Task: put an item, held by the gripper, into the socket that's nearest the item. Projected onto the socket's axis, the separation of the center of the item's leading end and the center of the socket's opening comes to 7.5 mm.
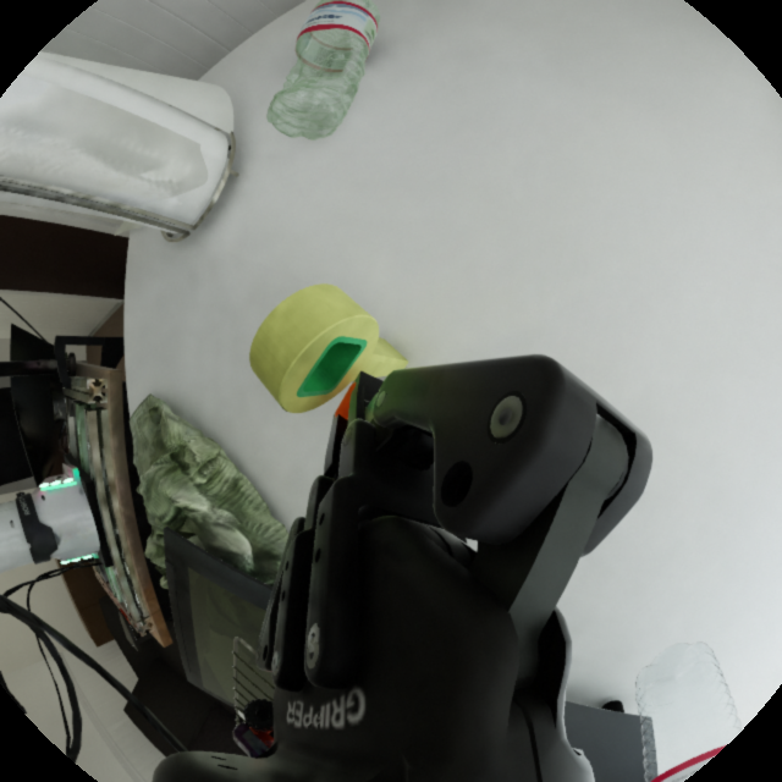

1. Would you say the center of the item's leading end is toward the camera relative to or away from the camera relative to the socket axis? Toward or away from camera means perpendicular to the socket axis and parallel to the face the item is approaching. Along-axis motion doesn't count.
Away
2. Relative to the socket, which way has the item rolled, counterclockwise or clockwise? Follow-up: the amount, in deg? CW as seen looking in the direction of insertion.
Counterclockwise, 8.1°
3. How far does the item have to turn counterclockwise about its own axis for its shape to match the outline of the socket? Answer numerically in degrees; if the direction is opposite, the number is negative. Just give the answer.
-8.1
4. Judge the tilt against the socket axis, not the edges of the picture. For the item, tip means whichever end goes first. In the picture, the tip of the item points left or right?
left
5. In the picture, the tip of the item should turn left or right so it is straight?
right
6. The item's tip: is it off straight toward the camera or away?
Toward, by 11.3°.
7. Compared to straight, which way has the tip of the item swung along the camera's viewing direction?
Toward the camera
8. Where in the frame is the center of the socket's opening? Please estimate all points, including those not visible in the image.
(332, 368)
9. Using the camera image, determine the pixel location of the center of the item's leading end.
(348, 393)
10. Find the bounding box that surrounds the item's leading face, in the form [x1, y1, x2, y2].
[331, 371, 365, 416]
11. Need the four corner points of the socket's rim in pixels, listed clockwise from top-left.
(334, 341), (364, 345), (331, 389), (299, 392)
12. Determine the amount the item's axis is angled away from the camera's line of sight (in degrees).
81.0°
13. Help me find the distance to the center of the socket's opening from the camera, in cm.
13.0 cm
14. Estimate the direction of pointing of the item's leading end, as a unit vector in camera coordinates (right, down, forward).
[-0.82, -0.57, 0.06]
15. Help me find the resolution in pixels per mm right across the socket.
2.6
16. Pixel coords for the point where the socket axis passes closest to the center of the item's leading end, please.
(345, 381)
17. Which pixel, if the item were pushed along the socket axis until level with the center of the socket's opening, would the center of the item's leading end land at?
(336, 381)
